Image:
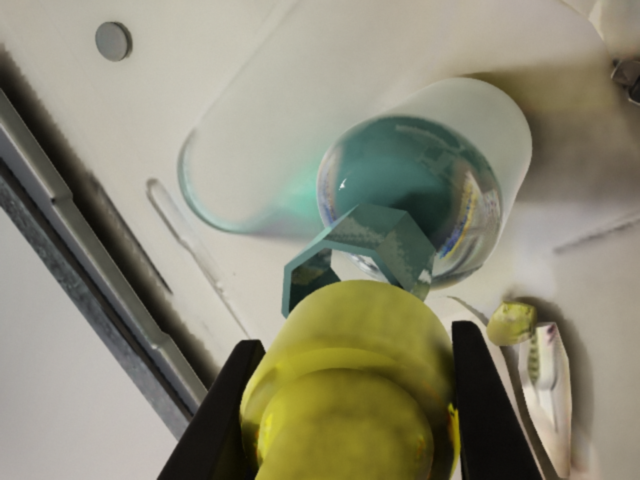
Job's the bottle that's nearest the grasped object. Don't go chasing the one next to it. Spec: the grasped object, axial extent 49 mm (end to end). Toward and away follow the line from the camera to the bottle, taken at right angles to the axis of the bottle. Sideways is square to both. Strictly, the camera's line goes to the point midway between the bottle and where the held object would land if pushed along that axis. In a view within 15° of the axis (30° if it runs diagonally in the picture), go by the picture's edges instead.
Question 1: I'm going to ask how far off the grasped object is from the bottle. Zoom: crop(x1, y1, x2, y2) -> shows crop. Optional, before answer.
crop(140, 90, 530, 480)
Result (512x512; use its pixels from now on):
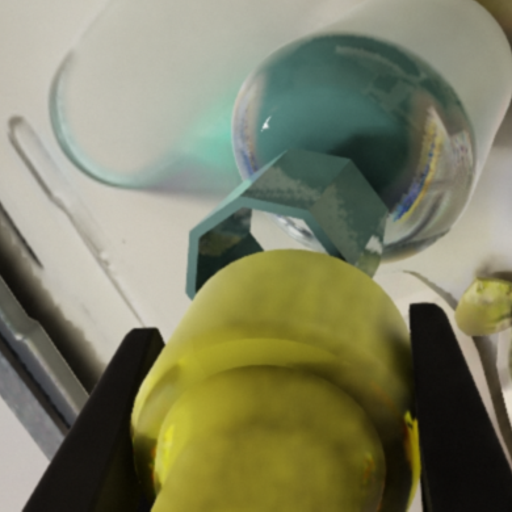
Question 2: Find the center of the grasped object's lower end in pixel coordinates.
[295, 360]
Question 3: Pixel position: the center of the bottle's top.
[265, 281]
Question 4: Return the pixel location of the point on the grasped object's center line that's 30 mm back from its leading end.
[261, 494]
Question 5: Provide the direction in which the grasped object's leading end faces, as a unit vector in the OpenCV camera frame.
[0.16, -0.23, 0.96]
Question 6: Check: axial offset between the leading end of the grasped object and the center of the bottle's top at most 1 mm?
no
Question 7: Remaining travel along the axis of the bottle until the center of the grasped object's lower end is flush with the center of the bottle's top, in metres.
0.009 m
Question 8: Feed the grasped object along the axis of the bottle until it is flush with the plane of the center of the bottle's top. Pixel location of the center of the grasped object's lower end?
[316, 327]
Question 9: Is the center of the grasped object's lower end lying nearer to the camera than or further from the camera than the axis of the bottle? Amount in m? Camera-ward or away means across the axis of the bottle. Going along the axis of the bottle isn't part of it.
further, 0.001 m
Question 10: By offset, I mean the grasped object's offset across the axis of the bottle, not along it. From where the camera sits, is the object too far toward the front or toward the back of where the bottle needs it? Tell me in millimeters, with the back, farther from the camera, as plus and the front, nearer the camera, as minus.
+1 mm
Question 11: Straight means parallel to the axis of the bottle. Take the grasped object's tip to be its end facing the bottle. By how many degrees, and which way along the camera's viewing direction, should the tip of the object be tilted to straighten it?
11° toward the camera
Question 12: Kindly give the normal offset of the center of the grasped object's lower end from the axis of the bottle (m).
0.009 m
